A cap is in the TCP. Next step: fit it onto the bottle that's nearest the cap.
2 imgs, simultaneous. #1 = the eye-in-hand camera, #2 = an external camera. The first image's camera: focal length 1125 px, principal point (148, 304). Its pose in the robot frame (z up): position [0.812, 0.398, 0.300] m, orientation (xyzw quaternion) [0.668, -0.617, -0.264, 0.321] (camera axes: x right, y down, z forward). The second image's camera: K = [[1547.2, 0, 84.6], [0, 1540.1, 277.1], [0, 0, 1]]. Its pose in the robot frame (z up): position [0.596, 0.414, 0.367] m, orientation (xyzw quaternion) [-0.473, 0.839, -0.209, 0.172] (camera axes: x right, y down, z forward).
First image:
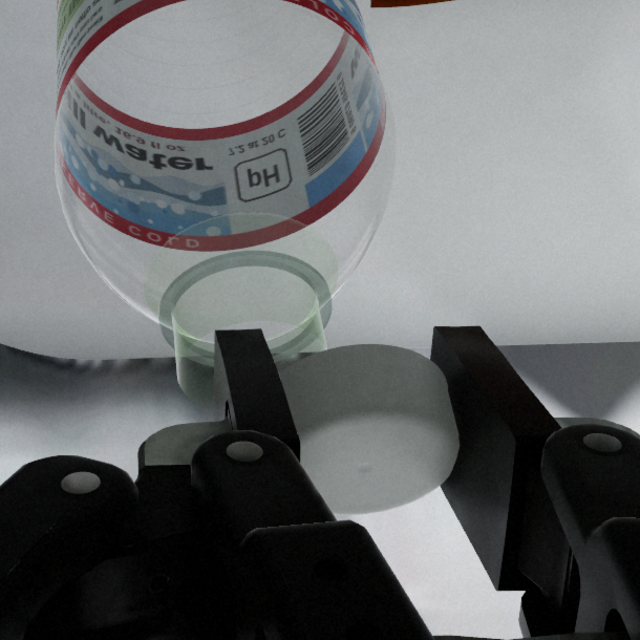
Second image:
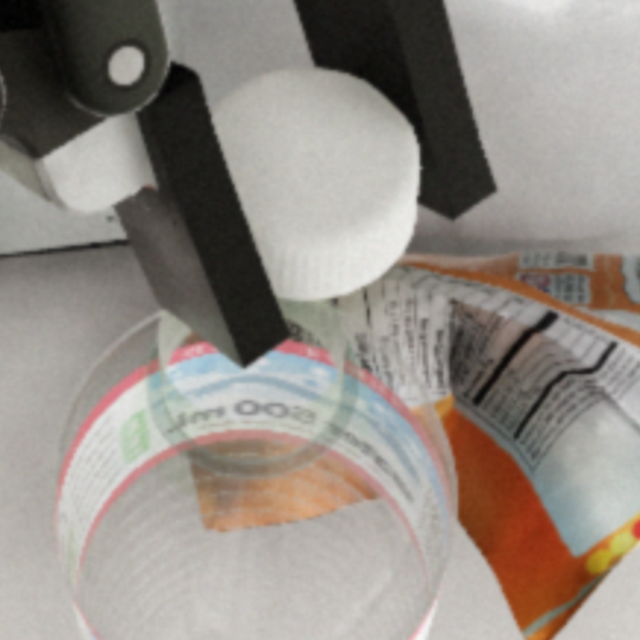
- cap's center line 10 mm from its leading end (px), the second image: (305, 158)
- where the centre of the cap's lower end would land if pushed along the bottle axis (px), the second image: (298, 294)
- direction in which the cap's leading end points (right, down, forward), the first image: [-0.03, -0.75, 0.66]
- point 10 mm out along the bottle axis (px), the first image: (251, 365)
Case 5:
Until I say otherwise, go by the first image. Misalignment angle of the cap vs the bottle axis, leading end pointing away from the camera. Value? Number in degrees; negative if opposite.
1
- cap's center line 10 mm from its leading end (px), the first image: (363, 461)
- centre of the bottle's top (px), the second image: (251, 377)
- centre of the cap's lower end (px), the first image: (352, 403)
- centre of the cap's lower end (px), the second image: (303, 204)
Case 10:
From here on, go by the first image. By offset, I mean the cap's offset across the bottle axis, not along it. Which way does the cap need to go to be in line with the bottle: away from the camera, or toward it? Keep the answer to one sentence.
It needs to go away from the camera.
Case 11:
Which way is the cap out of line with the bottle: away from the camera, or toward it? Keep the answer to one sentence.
It is out of line toward the camera.
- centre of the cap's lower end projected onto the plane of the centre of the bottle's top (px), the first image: (329, 289)
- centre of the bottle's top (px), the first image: (245, 316)
